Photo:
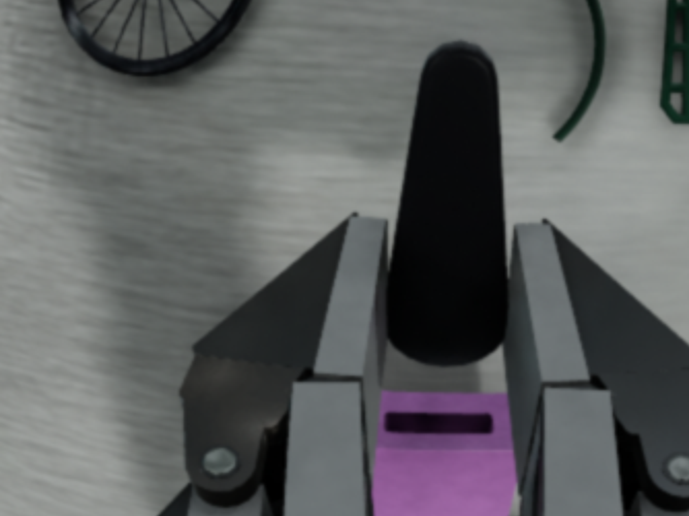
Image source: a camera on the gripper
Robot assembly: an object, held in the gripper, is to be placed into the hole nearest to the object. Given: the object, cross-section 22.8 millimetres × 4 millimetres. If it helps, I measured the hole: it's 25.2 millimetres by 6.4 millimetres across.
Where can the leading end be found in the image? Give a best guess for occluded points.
(444, 361)
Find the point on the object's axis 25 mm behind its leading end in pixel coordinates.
(448, 266)
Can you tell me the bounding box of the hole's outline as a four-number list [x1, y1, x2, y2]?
[383, 411, 494, 433]
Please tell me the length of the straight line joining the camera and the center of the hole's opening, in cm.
15.3 cm
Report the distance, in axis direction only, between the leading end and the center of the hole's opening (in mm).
29
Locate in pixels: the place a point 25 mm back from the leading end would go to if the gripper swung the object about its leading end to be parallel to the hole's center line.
(452, 259)
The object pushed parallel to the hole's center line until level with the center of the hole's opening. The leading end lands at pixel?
(437, 449)
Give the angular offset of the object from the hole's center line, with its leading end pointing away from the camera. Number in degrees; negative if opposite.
4
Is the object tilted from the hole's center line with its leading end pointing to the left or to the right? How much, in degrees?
1° right
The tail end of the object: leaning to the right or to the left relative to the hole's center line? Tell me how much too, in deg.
1° left
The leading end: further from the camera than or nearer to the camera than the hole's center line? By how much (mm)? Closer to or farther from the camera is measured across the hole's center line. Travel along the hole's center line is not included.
8 mm nearer
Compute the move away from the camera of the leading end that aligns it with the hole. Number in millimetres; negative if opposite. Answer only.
8
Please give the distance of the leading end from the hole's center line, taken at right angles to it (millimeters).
8
